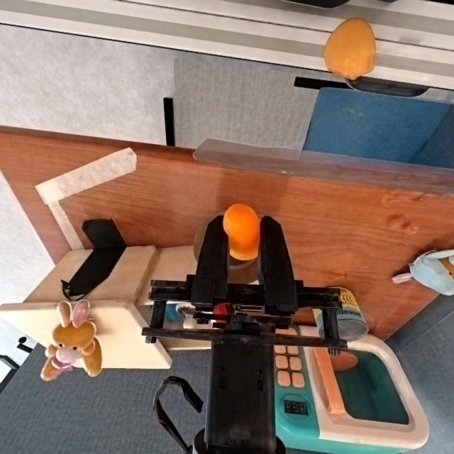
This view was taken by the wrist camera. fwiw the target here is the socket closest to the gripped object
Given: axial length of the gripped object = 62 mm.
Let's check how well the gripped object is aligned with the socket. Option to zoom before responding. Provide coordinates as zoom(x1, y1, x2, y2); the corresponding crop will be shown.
zoom(180, 140, 340, 300)
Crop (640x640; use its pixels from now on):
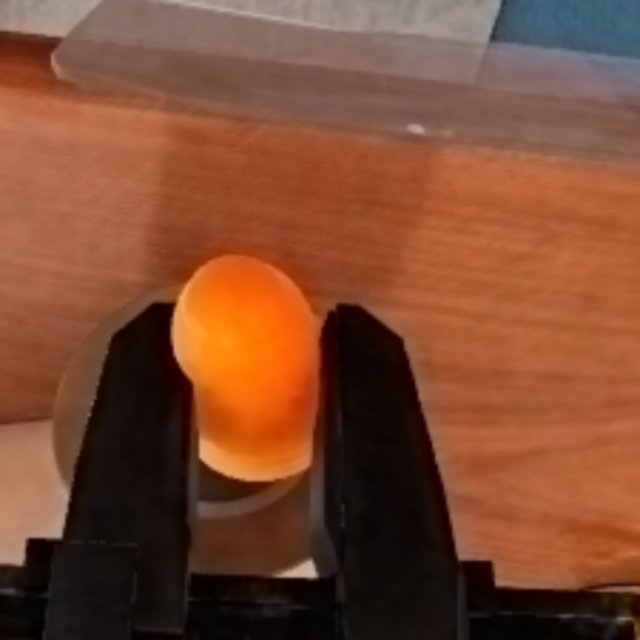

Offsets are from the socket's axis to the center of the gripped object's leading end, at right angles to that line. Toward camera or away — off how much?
3.2 mm toward the camera.

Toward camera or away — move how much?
3.2 mm away from the camera.
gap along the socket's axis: 20.1 mm
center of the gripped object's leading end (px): (261, 402)
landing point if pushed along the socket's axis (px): (254, 439)
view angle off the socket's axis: 22 degrees

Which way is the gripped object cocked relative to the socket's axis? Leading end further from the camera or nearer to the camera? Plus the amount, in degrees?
9 degrees further
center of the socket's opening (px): (215, 419)

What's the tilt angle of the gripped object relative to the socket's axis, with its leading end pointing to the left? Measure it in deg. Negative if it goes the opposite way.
-8
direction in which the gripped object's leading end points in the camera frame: [0.16, 0.32, 0.93]
